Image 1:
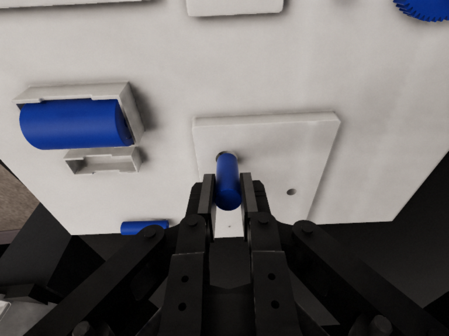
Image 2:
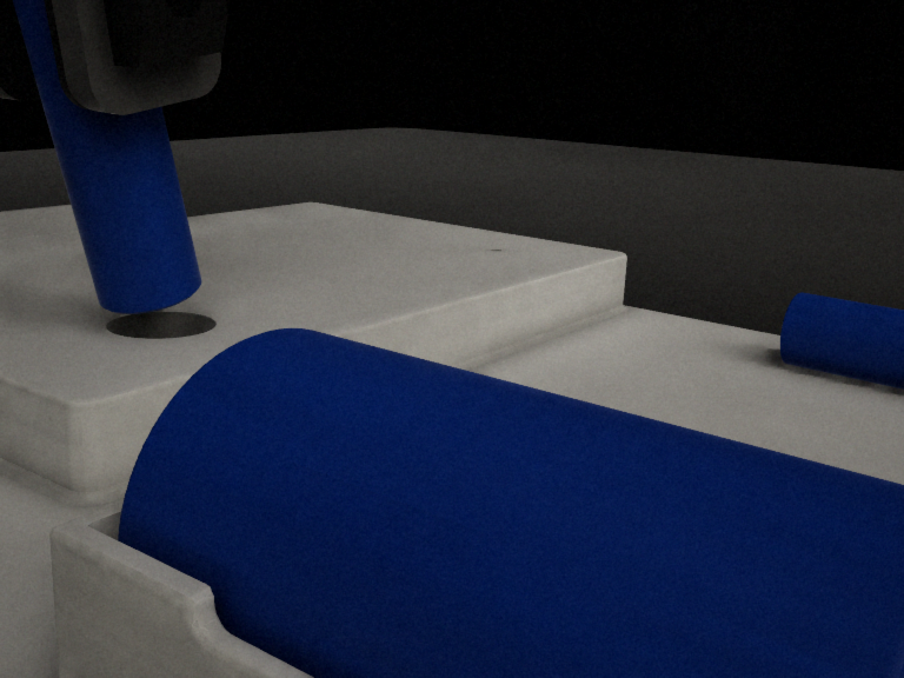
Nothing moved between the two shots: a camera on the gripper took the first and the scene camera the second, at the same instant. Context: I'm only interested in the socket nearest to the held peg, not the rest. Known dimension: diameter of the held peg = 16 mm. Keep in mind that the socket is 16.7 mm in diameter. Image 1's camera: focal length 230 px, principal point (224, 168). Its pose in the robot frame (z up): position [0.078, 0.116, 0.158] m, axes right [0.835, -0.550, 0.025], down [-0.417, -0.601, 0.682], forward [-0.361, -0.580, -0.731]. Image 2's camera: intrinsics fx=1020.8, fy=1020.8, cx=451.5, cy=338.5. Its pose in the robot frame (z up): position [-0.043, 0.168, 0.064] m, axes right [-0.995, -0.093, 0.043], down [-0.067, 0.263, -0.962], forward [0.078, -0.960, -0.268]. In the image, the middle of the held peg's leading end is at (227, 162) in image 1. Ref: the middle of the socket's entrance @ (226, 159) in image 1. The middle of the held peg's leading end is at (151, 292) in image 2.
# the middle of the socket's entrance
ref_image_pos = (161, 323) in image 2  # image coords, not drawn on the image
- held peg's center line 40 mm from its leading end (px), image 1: (227, 191)
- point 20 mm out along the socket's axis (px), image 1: (227, 177)
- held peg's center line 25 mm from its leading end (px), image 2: (111, 139)
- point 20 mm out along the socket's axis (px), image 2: (157, 199)
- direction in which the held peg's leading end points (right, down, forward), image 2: [0.10, 0.88, 0.46]
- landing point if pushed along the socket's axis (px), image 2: (152, 325)
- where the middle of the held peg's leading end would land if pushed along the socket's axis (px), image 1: (226, 157)
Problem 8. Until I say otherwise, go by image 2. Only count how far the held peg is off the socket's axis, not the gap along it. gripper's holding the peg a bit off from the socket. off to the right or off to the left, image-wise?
to the left
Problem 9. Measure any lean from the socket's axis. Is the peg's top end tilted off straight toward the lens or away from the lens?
Toward the lens, 9.5 degrees.
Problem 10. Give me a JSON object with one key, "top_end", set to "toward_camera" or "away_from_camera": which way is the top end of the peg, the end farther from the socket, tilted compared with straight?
{"top_end": "toward_camera"}
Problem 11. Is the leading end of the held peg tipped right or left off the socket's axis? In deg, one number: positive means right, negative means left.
11.0
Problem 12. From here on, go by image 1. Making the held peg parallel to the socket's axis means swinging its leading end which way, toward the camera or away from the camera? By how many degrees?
toward, 14.5°
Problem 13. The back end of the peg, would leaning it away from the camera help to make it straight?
Yes
